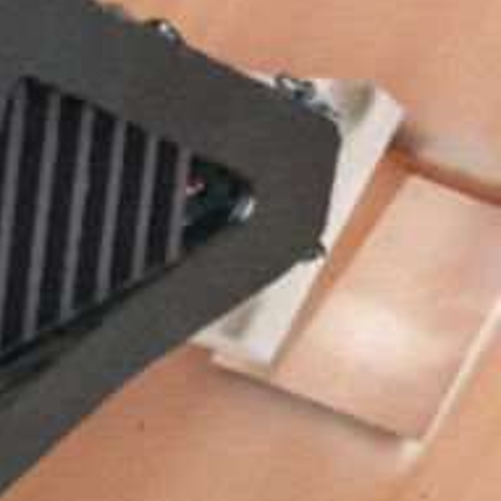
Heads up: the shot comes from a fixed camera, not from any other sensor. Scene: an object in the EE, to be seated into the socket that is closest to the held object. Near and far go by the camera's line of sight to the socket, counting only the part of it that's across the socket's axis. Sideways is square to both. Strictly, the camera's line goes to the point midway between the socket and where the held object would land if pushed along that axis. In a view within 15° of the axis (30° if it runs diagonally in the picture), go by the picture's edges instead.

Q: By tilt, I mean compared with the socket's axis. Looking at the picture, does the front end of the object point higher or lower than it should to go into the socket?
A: lower
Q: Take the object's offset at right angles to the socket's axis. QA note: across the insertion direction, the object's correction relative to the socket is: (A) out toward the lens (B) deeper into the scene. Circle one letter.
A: A
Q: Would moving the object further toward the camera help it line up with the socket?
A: Yes
